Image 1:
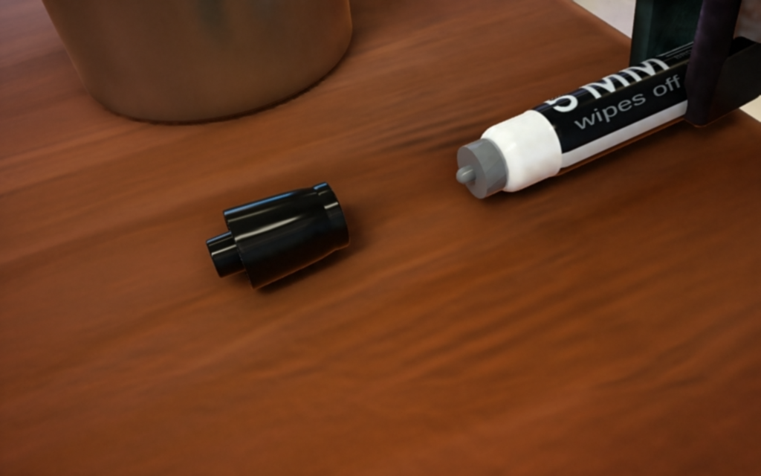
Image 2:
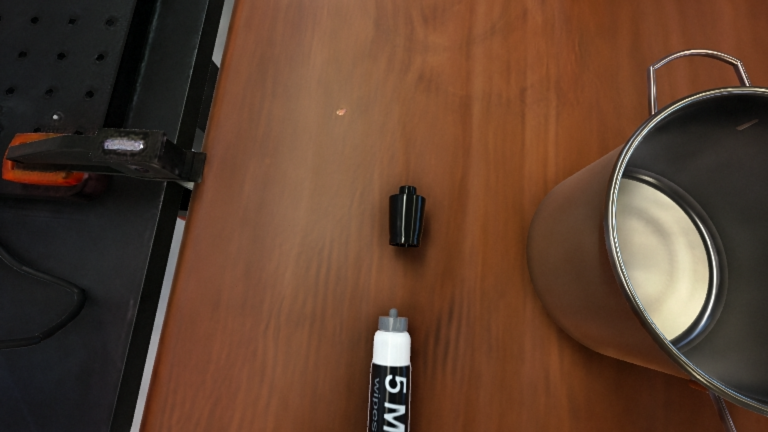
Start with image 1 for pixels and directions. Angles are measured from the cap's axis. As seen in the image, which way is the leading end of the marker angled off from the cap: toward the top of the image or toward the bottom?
bottom

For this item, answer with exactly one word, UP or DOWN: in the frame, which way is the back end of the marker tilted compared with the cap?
UP

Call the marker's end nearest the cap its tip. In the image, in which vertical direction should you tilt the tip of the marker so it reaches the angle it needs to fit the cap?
Up

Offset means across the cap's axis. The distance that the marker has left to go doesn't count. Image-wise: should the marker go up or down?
Up

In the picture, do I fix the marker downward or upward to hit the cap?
Fix it upward in the picture.

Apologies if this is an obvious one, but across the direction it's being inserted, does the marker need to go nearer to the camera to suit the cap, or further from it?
further

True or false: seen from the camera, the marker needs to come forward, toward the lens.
False
